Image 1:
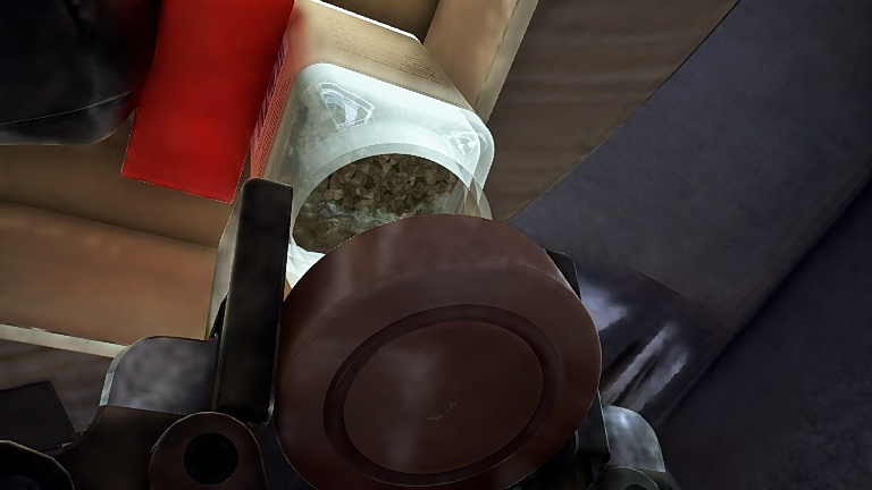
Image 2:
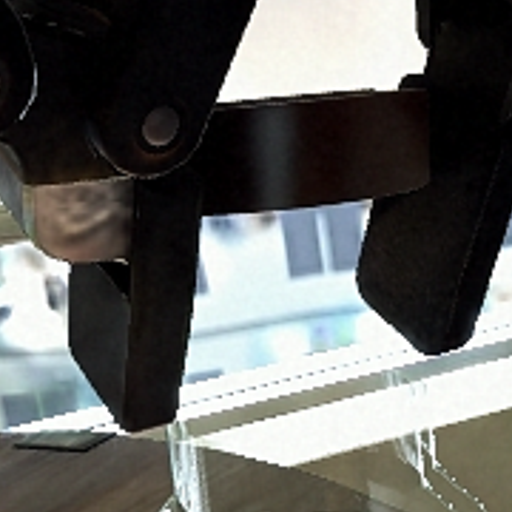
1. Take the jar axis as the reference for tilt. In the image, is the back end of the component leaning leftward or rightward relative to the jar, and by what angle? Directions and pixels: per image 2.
Rightward, 4°

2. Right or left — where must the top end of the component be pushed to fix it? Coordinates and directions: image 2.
It must be pushed to the left.

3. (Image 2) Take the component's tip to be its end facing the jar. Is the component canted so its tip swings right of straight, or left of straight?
Left

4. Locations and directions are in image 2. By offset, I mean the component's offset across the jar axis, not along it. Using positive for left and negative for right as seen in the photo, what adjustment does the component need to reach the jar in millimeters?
+0.7 mm
